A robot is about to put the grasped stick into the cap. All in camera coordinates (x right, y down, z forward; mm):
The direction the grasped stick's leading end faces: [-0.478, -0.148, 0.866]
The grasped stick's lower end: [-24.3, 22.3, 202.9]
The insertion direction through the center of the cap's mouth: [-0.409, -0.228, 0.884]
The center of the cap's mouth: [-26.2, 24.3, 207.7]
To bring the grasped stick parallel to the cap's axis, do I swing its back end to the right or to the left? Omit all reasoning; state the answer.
left

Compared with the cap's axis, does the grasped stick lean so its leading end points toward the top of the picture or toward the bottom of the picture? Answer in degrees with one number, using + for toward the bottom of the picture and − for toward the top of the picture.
4

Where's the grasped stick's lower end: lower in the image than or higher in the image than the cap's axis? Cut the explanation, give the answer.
higher
